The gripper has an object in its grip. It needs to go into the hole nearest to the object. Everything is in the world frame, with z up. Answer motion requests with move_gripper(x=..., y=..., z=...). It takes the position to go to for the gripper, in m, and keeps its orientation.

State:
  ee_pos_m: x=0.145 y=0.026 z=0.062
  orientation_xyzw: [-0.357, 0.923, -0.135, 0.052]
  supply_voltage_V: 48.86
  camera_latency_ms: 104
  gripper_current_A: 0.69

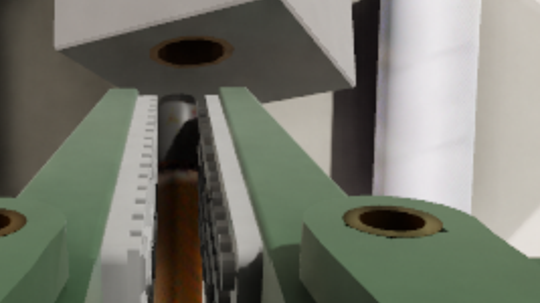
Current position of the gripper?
x=0.145 y=0.026 z=0.062
